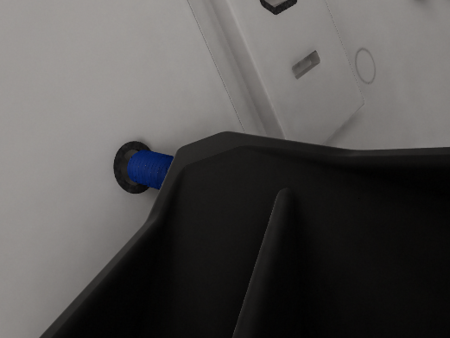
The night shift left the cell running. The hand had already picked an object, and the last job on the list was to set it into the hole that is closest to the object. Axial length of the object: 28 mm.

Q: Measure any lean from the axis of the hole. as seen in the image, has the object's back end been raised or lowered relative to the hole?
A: it's been lowered.
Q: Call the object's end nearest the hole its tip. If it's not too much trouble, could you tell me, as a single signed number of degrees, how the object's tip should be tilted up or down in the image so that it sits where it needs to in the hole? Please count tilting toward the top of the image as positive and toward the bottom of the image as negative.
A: -12°
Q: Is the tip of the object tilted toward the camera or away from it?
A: away
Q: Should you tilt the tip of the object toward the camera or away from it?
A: toward
